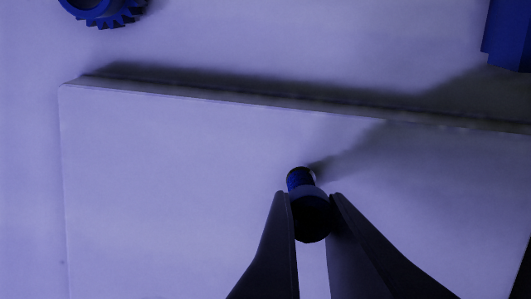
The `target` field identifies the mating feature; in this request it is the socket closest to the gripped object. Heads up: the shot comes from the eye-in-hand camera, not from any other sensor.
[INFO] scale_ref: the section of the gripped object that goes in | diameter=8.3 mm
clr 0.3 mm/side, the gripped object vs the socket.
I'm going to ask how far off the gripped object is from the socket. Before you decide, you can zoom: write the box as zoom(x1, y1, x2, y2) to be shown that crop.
zoom(240, 130, 360, 250)
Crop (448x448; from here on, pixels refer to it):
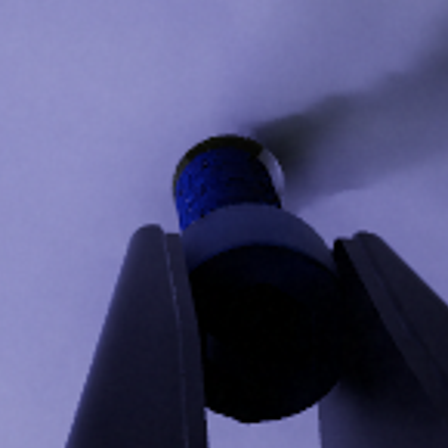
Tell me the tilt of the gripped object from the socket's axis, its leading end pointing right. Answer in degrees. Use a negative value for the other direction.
-2
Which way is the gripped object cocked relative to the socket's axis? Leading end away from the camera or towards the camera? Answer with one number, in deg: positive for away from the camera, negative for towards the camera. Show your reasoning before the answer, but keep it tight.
Leading end at [224, 192]
20 mm back along its center line: [244, 288]
If it were straight, that would be at [236, 307]
The difference has a component of 18.2 px towards the camera
At about 12.88 px/mm, that's 18.2 / 12.88 = 1.4 mm
Its rear end leans asin(1.4 / 20) = 4° that way, so its leading end points away from the camera
Answer: 4
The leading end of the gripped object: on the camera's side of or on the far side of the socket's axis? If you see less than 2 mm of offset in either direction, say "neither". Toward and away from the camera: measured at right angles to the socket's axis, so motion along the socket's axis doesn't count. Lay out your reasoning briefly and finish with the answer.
Leading end at [224, 192], socket at [228, 187]
Gap along the axis ≈ 1.4 mm
Pushed straight in, it lands at [223, 185]
Its miss has a component of 1.9 px towards the camera
Scale that way ≈ 11.16 px/mm
Offset = 1.9 / 11.16 = 0.2 mm
Answer: neither
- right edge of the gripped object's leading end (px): [274, 186]
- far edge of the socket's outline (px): [233, 236]
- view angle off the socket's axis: 24°
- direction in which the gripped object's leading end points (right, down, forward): [0.01, -0.26, 0.97]
